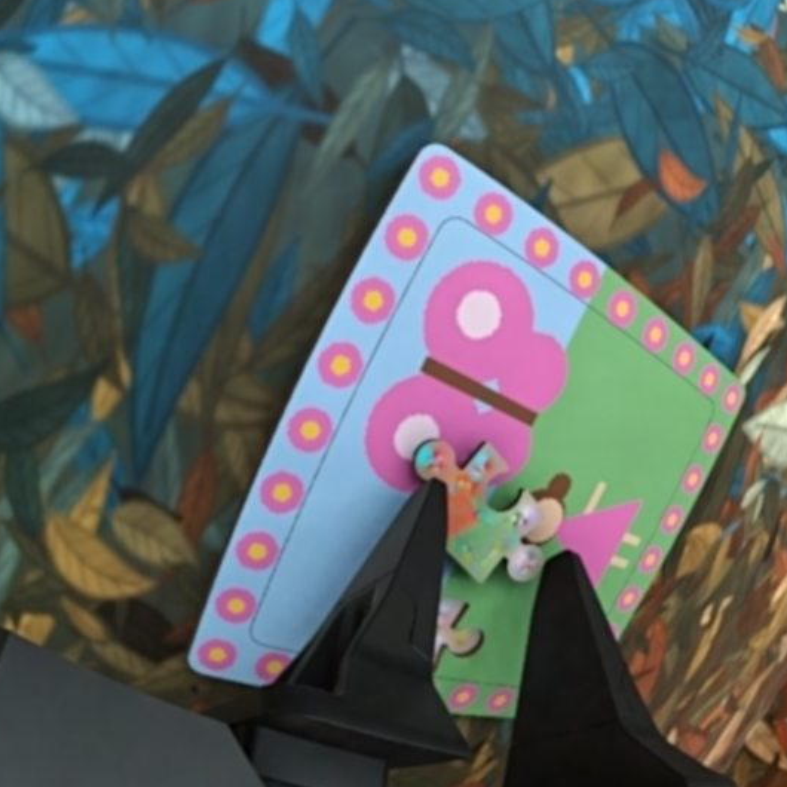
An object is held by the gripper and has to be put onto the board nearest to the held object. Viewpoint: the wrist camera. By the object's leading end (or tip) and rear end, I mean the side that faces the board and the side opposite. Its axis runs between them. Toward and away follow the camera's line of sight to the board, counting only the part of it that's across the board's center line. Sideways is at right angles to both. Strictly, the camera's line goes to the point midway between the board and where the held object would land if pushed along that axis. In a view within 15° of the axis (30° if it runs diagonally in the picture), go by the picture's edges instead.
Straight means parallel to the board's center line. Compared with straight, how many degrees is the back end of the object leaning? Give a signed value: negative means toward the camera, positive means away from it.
-6°

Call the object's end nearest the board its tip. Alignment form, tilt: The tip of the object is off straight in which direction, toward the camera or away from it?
The tip is off straight by 6° away from the camera.

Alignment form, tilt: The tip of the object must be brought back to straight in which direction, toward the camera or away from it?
The tip must be brought back 6° toward the camera.

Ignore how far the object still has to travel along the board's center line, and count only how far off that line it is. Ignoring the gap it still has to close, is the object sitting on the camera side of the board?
Yes

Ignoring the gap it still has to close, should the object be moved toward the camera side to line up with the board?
No
